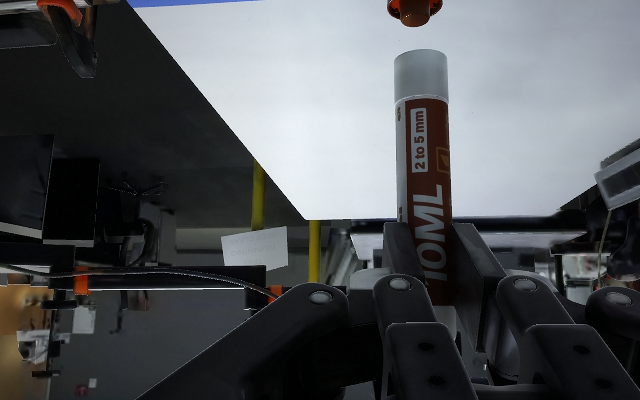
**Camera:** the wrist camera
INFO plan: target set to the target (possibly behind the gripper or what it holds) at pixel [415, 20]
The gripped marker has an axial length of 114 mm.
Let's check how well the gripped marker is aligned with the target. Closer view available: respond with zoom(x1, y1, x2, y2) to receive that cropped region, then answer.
zoom(320, 0, 540, 220)
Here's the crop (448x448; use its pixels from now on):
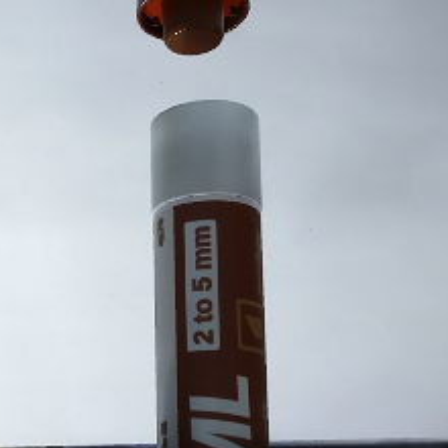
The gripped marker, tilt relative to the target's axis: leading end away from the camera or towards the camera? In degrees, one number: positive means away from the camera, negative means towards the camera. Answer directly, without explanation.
-1.0
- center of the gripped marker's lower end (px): [204, 123]
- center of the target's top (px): [193, 42]
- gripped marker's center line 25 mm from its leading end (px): [207, 267]
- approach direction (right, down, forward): [0.00, -0.98, 0.21]
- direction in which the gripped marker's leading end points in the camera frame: [0.01, -0.98, 0.19]
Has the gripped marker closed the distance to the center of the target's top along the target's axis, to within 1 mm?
no
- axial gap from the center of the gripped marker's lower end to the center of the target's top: 14.5 mm
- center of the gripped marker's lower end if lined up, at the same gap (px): [197, 122]
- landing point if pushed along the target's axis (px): [200, 43]
